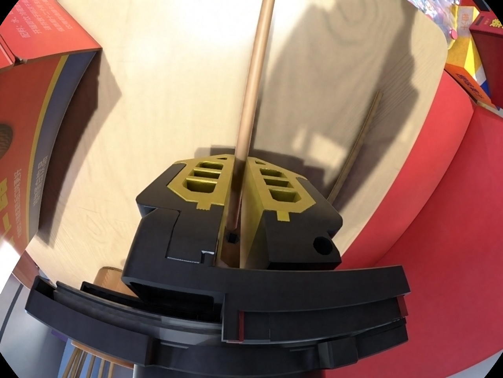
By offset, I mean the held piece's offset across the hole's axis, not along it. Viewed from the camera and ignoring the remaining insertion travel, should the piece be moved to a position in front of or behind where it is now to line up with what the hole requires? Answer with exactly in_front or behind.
in_front
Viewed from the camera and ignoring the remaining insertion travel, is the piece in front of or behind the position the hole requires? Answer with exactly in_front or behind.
behind
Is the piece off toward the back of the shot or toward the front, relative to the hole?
Toward the back
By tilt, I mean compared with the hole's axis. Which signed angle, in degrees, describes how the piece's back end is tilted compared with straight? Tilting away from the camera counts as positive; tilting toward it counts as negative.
+4°
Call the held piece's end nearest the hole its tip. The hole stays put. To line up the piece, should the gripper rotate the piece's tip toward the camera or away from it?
Rotate the tip 4° away from the camera.
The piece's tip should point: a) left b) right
a
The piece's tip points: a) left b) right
b
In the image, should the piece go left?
No
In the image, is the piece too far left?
Yes
